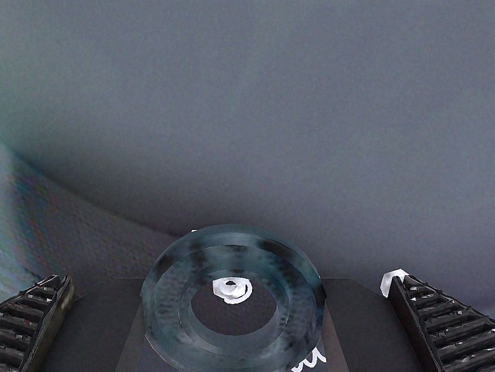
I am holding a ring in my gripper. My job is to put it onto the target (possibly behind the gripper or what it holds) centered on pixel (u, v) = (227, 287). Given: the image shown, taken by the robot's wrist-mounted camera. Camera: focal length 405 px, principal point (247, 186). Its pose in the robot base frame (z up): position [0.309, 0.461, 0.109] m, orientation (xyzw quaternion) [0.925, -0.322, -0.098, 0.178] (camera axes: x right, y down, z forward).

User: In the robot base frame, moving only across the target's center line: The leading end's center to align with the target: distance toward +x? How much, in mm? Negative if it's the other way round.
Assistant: -3.1
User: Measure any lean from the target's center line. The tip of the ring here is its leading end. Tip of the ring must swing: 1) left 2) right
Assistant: 2
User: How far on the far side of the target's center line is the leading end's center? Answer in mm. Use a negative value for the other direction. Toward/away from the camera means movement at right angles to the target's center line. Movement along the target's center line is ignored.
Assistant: -2.1
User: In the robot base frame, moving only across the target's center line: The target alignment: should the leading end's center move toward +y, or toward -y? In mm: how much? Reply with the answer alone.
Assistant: +y, 0.3 mm
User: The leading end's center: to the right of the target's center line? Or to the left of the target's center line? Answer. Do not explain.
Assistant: right
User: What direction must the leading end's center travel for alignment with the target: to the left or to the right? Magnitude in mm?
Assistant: left, 2.3 mm
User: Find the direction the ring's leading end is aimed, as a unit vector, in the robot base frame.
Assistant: [-0.05, 0.04, -1.00]
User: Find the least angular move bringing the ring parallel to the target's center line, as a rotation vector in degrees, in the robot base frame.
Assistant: [-2, -3, 0]
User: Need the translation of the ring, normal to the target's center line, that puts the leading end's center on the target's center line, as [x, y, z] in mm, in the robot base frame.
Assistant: [-3.1, 0.3, 0.0]
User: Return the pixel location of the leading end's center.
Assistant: (234, 301)
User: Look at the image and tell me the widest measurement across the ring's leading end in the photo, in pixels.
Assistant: 178 px
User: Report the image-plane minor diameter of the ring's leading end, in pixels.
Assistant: 144 px
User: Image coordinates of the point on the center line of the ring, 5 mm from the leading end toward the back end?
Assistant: (233, 314)
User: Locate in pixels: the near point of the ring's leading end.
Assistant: (246, 223)
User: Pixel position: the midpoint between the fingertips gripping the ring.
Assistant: (234, 279)
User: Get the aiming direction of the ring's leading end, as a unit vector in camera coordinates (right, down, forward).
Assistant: [0.00, -0.39, 0.92]
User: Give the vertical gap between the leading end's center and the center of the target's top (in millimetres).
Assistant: 8.1 mm
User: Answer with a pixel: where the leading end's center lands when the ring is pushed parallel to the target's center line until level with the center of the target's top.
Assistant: (236, 283)
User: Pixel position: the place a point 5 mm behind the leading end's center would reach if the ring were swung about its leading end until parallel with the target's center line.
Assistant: (232, 314)
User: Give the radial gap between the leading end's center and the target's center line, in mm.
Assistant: 3.1 mm
